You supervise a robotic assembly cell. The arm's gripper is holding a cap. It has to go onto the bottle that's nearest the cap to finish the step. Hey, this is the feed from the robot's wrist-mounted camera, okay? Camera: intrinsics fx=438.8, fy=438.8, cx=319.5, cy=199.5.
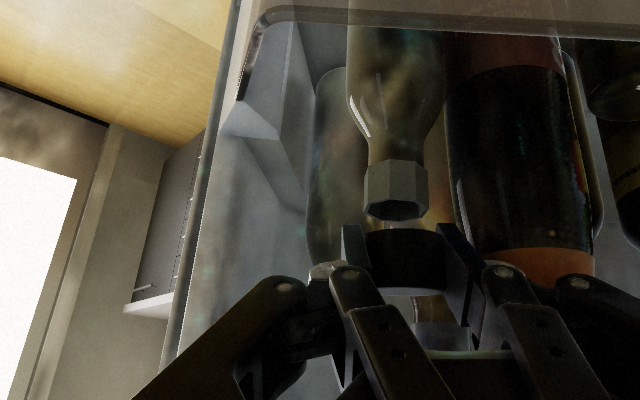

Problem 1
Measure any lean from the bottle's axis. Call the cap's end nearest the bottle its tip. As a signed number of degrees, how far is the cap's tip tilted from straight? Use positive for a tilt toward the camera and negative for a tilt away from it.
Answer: +5.5°
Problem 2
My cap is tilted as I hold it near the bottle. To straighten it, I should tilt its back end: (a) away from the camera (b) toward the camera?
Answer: b
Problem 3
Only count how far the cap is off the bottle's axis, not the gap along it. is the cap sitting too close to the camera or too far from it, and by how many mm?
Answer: too close to the camera, 4.5 mm
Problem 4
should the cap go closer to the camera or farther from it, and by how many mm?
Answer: farther from the camera, 4.5 mm
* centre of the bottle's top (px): (395, 211)
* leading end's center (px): (401, 237)
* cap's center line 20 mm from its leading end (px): (402, 292)
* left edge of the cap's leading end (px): (359, 237)
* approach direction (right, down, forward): [0.06, -0.92, 0.39]
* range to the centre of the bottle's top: 17.5 cm
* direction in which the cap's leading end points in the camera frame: [0.03, -0.95, 0.30]
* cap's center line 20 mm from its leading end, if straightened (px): (402, 291)
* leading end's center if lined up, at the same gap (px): (395, 241)
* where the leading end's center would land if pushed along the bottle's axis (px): (401, 207)
